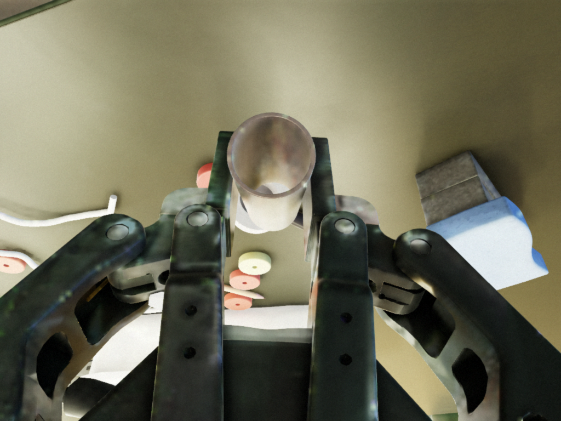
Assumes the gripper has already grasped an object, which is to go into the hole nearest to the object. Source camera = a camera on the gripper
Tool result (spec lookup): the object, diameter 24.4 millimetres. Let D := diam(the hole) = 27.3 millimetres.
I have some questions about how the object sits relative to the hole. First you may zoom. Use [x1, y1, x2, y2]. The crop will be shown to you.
[210, 150, 350, 290]
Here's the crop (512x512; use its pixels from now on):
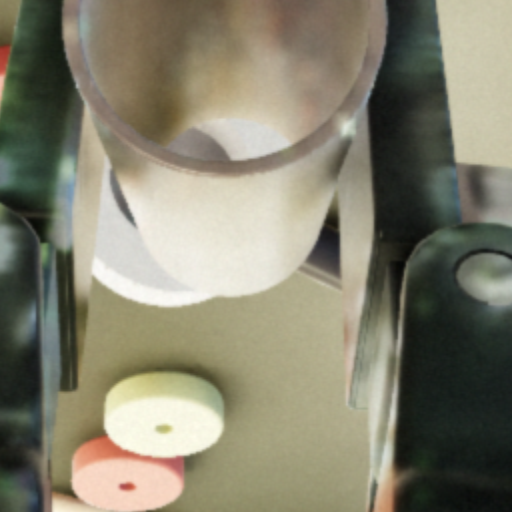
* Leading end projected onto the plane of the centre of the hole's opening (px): (183, 265)
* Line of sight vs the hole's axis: 8 deg
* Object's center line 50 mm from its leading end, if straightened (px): (274, 142)
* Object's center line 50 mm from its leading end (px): (227, 122)

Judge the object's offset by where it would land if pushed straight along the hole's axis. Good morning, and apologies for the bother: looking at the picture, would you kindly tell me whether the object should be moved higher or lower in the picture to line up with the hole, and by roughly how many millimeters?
Higher, by 17.9 mm

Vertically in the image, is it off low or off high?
Low
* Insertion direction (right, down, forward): [-0.10, 0.11, 0.99]

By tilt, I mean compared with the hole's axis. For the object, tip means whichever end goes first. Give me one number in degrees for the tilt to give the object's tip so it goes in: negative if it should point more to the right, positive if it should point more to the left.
+5°

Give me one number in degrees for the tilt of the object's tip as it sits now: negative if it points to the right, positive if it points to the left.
-5°

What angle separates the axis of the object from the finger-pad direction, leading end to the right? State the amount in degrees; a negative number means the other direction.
2

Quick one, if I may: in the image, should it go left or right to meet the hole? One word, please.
left

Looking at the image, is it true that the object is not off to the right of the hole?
No
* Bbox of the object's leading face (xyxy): [135, 108, 324, 296]
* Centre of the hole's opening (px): (180, 172)
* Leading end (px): (230, 201)

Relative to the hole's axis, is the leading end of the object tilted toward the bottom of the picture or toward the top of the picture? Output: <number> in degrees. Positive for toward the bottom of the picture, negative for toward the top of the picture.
2

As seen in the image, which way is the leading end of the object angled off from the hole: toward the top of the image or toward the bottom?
bottom
